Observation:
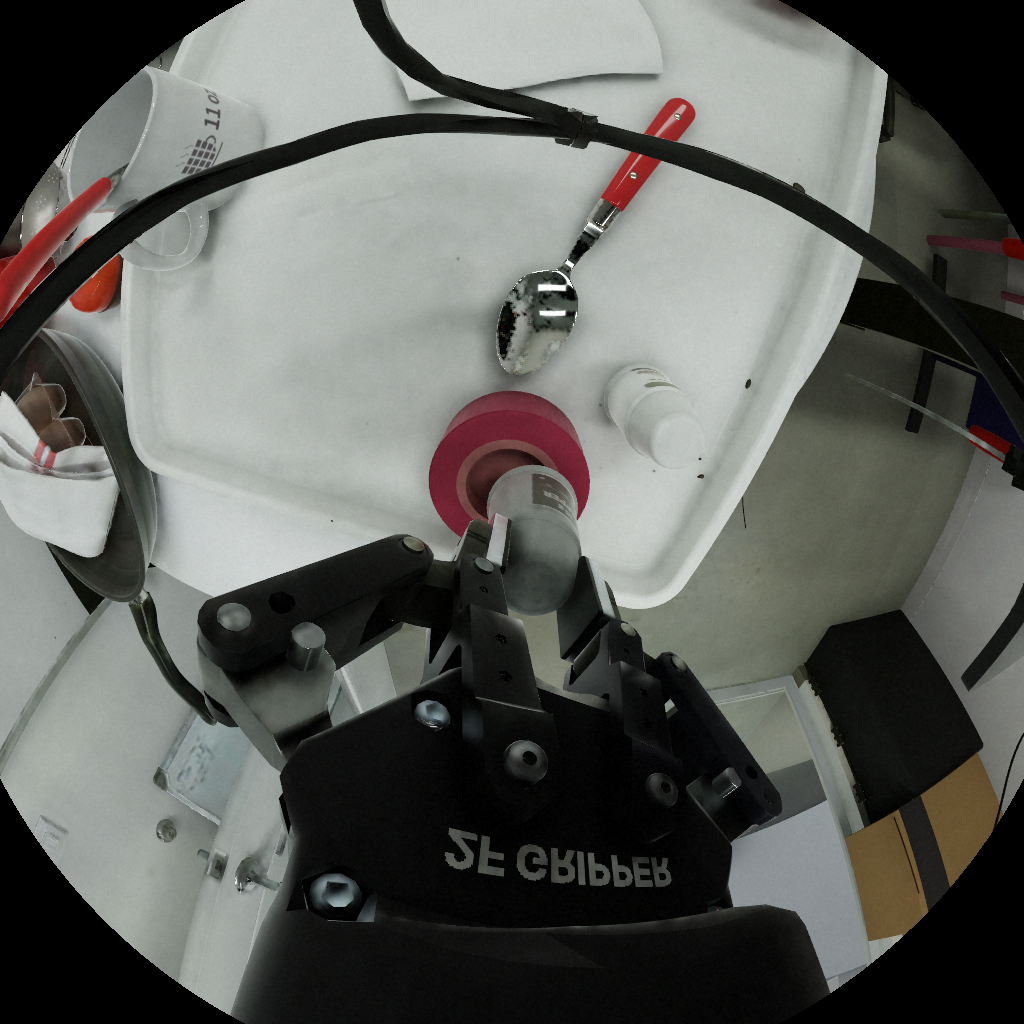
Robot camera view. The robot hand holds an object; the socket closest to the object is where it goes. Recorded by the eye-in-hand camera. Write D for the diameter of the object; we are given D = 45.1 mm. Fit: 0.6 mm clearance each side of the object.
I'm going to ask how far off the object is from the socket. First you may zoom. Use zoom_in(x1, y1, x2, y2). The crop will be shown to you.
zoom_in(400, 420, 690, 710)
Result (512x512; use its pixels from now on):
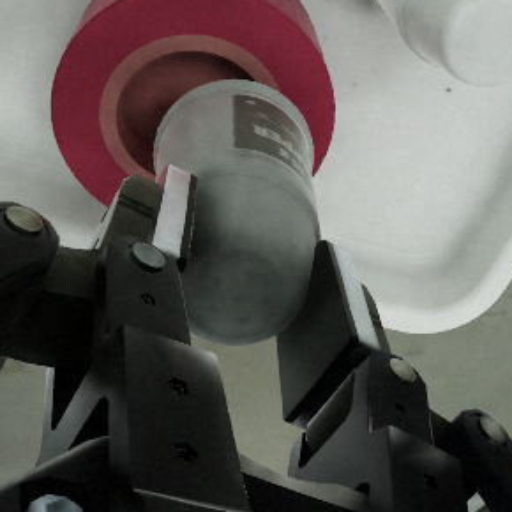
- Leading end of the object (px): [233, 155]
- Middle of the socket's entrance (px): [191, 121]
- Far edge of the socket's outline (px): [191, 184]
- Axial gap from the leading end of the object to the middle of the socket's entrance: 17 mm
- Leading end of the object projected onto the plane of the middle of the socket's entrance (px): [232, 126]
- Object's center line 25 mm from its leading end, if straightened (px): [234, 206]
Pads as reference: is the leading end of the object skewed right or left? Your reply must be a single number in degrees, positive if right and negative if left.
0.0
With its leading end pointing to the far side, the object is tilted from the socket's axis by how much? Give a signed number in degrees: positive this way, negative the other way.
+10.0
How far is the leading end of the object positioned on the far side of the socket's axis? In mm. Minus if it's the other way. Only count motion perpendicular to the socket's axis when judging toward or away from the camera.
+1
